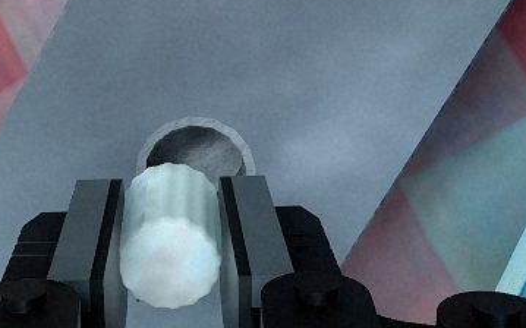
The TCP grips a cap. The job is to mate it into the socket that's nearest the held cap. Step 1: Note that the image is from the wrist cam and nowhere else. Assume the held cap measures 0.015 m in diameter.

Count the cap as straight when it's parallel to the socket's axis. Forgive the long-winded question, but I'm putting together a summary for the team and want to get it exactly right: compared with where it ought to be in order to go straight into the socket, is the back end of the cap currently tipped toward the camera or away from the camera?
Away

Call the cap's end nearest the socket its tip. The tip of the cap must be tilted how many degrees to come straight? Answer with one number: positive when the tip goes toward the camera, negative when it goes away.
-4.0°

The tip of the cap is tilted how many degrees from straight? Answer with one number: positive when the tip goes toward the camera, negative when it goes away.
+4.0°

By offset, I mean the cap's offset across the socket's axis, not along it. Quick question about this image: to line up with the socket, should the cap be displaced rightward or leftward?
It should be displaced rightward.
